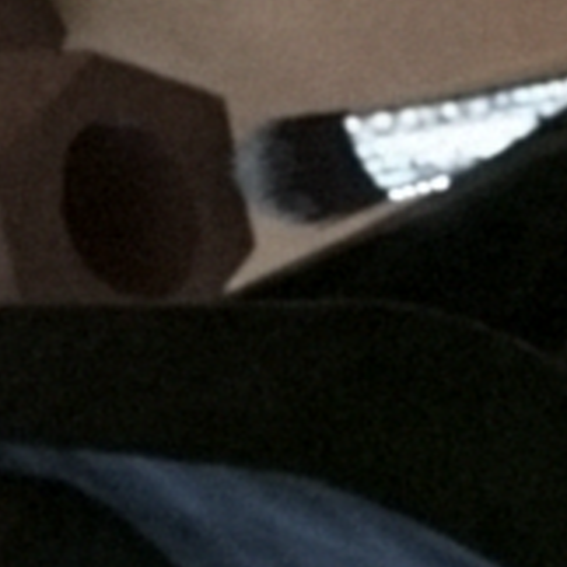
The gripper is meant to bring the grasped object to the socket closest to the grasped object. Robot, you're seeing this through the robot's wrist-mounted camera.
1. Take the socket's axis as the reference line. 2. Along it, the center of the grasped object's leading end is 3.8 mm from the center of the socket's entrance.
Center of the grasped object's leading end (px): (246, 189)
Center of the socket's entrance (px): (132, 212)
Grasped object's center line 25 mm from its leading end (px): (478, 128)
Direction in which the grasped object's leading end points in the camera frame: [-0.78, 0.20, 0.60]
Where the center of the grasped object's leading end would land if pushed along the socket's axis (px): (217, 188)
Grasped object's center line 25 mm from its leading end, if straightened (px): (462, 198)
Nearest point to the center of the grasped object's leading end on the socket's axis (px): (160, 214)

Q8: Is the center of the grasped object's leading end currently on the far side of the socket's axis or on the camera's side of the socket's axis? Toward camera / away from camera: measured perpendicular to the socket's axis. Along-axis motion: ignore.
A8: Far side

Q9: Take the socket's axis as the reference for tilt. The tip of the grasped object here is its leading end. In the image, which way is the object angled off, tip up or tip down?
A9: Tip down

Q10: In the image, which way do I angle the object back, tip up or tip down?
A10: Tip up

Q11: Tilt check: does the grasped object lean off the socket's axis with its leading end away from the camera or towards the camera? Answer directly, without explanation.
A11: Towards
